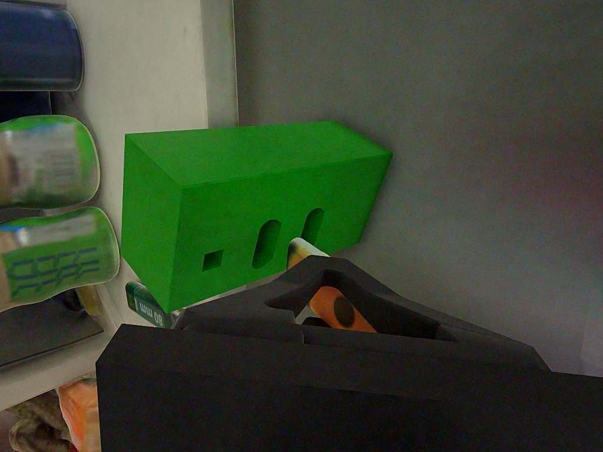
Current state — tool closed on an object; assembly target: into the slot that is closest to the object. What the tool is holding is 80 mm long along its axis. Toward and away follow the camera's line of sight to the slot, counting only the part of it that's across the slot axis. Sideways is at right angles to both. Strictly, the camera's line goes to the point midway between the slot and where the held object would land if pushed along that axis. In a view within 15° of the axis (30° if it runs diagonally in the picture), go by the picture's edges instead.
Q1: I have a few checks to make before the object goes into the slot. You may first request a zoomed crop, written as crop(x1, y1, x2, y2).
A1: crop(240, 190, 410, 360)
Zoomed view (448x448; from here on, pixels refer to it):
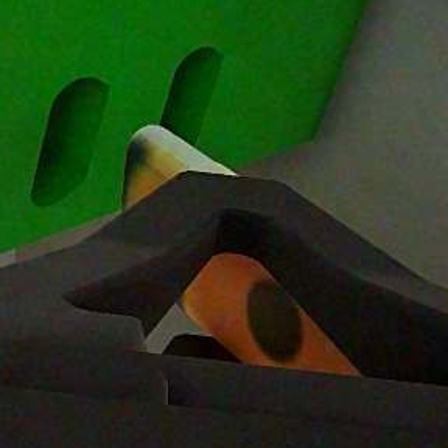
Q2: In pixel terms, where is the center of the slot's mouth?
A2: (69, 142)
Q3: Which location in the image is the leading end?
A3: (144, 189)
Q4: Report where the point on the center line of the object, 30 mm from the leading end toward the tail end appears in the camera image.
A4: (270, 286)
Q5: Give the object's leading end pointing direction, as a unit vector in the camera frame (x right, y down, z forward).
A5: [-0.56, -0.36, 0.75]
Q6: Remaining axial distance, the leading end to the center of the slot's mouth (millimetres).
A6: 15.2 mm
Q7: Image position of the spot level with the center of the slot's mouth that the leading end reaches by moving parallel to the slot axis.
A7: (81, 134)
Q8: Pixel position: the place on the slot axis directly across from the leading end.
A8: (132, 198)
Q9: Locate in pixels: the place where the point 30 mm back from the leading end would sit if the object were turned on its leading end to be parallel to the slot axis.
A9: (287, 315)
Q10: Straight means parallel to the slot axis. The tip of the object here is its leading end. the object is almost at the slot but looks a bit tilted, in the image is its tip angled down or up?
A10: its tip is angled down.
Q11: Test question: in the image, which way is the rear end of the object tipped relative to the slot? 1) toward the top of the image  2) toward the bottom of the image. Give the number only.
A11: 1
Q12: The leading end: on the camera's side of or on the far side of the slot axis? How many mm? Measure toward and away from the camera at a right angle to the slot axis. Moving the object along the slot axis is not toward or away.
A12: far side, 0.9 mm
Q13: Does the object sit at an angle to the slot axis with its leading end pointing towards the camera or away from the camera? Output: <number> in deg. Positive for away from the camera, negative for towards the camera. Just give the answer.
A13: 16
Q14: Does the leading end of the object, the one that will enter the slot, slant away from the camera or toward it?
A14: away
